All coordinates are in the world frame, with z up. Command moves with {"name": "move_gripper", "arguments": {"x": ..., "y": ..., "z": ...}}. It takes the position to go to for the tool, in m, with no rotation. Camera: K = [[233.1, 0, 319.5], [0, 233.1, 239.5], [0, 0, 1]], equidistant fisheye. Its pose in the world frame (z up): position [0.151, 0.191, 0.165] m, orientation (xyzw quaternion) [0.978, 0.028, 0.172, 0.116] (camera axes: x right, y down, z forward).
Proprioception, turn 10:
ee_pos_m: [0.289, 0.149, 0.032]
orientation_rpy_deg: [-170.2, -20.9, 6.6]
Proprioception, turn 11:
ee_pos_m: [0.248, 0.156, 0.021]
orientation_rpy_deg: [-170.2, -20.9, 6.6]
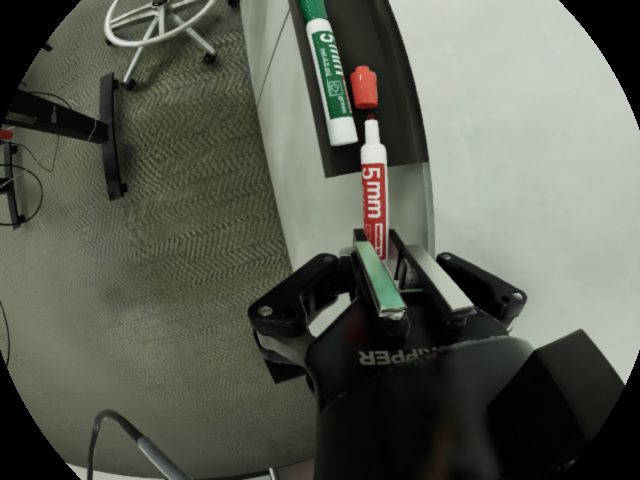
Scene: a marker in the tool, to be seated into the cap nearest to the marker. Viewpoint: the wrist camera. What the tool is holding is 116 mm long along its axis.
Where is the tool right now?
[0.248, 0.156, 0.021]

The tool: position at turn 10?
[0.289, 0.149, 0.032]

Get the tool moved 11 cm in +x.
{"name": "move_gripper", "arguments": {"x": 0.358, "y": 0.156, "z": 0.021}}
